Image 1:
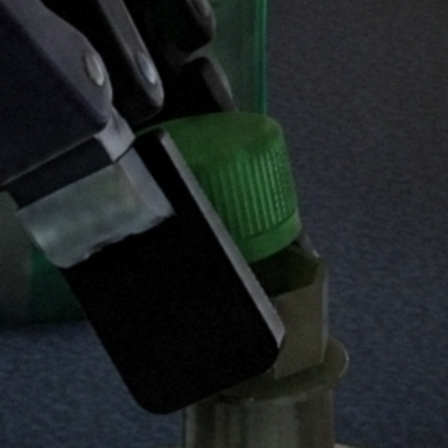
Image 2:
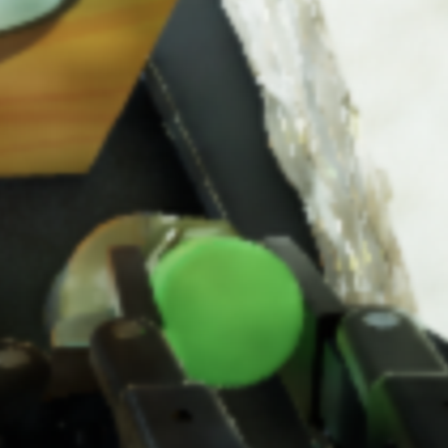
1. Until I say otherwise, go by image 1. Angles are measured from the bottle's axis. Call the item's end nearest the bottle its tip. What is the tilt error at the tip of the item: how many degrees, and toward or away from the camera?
6° toward the camera
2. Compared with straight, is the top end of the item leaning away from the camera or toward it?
Away
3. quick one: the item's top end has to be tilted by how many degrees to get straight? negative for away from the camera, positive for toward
+6°
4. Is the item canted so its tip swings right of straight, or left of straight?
Right
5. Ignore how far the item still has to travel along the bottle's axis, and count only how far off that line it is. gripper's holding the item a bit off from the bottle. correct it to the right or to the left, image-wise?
to the right
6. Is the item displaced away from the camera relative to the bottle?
Yes
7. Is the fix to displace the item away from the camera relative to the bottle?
No
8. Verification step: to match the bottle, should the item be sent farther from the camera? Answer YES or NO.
NO
